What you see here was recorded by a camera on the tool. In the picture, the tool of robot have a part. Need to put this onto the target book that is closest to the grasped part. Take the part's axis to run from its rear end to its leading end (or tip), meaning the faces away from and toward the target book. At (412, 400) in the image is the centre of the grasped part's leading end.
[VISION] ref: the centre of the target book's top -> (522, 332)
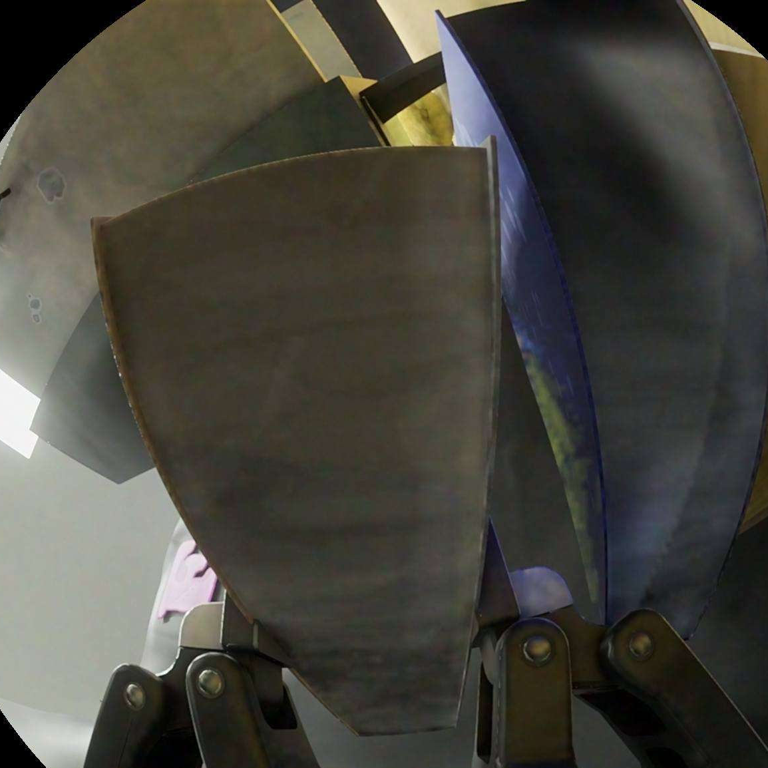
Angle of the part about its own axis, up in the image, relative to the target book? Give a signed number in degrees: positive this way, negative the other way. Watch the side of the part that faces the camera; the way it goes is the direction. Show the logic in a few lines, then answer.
Across its leading end, its midline runs from (401, 228) to (420, 521)
Matched to the target book, that would run from (401, 228) to (420, 520)
So it's rolled about 1° up in the image
=> 1
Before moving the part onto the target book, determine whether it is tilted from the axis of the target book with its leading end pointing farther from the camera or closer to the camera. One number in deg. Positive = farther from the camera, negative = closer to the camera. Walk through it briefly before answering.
If it were straight, the part would be seen about 108° from end-on
It's seen about 86° from end-on
Its rear end leans 108 - 86 = 22° closer to the camera, so its leading end points farther from the camera
=> 22
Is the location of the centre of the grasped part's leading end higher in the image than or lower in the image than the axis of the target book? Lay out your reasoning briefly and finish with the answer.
Leading end at (412, 400), target book at (522, 332)
Gap along the axis ≈ 62.7 mm
Pushed straight on, it lands at (532, 363)
Its miss has a component of 31.8 px down in the image
Scale that way ≈ 2.1 px/mm
Offset = 31.8 / 2.1 = 15.1 mm
=> lower
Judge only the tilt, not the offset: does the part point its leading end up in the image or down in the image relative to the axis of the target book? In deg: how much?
13° down
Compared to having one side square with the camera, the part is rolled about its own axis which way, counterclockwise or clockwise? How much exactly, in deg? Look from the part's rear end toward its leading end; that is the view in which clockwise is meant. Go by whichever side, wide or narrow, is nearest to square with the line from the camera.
24° clockwise
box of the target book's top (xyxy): [431, 6, 602, 667]
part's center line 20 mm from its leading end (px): (373, 404)
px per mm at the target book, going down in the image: 2.1
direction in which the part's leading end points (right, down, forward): [0.99, -0.10, 0.07]
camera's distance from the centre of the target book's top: 17.0 cm
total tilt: 25°
